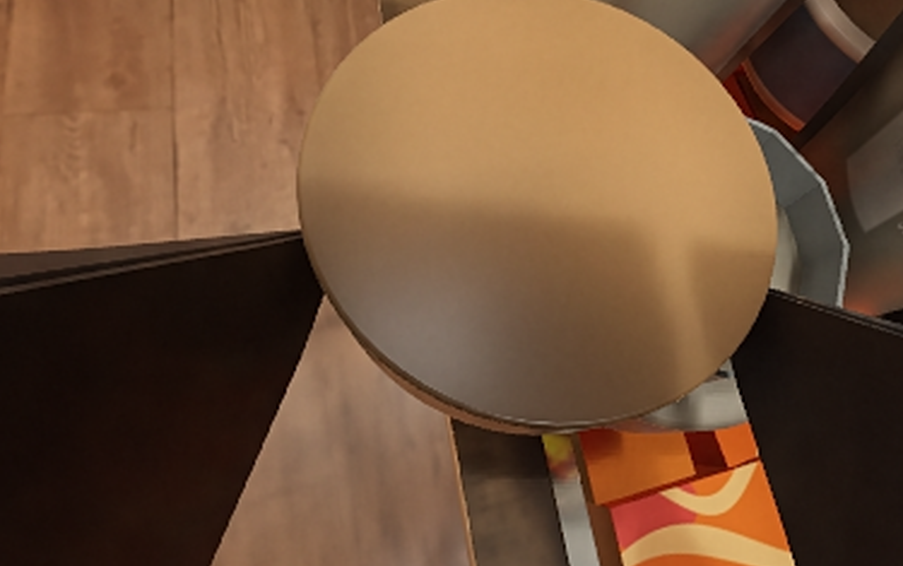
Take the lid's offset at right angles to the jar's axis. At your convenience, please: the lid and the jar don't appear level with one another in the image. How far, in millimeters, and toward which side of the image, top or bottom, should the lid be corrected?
Toward the top, 8.1 mm
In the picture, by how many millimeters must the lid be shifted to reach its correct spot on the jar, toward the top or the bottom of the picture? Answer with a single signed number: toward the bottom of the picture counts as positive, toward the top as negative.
-8.1 mm
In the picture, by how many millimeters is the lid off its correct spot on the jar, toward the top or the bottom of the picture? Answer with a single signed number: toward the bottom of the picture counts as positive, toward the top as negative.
+8.1 mm
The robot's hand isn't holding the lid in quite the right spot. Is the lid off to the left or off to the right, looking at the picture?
It's off to the left.
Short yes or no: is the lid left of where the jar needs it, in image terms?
Yes
